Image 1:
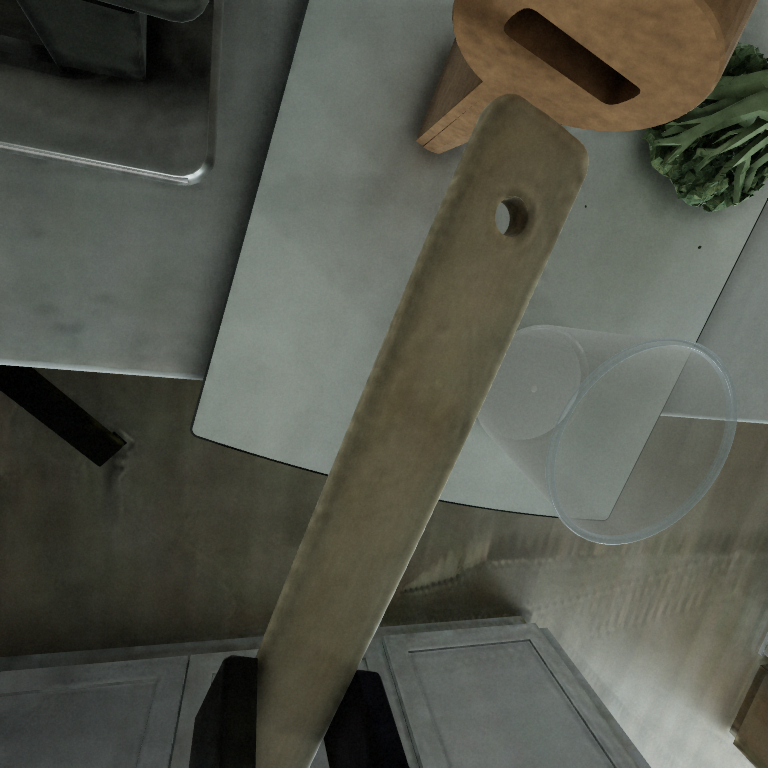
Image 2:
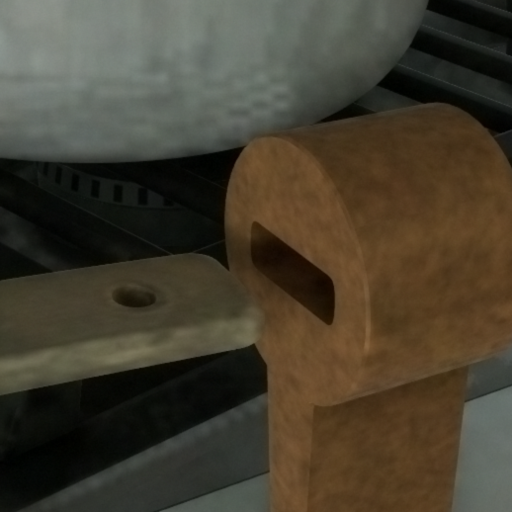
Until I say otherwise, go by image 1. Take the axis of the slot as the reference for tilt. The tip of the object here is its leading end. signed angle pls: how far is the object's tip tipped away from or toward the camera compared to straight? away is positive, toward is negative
+4°
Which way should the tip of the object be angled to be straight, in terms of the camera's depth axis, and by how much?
Toward the camera, 4°
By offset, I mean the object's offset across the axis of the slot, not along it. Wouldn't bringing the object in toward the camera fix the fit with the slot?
Yes
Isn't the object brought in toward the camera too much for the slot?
No
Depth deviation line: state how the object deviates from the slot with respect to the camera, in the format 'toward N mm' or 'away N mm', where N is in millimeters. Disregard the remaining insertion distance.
away 1.8 mm
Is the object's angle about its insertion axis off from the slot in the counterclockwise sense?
No.
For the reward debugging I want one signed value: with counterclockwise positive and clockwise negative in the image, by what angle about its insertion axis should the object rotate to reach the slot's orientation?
3°
